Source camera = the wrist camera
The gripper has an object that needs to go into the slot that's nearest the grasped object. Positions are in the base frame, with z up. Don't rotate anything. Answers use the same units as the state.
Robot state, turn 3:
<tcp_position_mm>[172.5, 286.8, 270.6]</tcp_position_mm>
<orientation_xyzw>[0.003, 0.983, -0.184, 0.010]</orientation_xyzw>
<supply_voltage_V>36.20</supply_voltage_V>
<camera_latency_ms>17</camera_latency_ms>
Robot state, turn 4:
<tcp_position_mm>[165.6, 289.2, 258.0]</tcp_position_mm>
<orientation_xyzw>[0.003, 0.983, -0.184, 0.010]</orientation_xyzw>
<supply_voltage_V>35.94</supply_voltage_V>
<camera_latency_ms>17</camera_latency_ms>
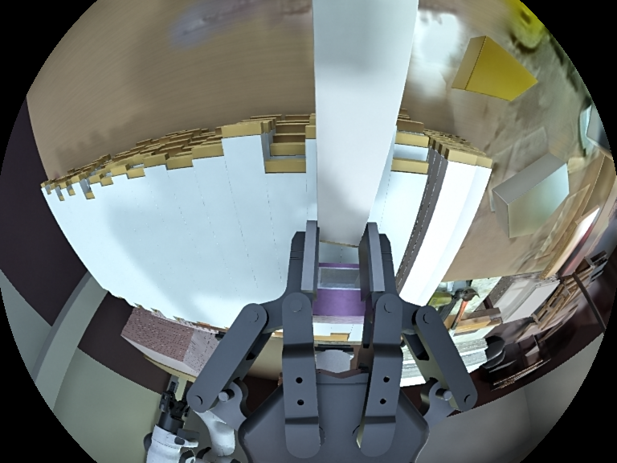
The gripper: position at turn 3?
[172.5, 286.8, 270.6]
